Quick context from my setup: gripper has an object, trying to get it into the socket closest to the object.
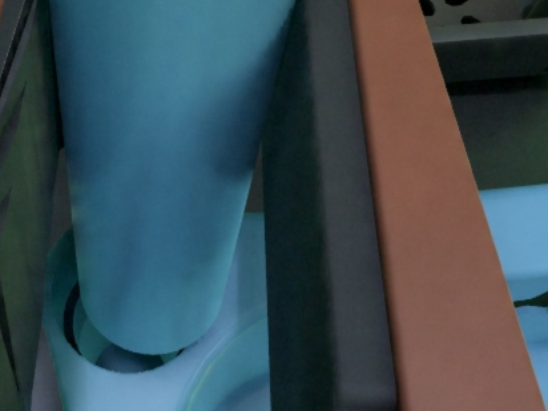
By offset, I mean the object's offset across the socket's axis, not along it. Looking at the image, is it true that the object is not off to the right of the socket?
No

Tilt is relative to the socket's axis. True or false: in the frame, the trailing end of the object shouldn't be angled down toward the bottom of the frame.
False
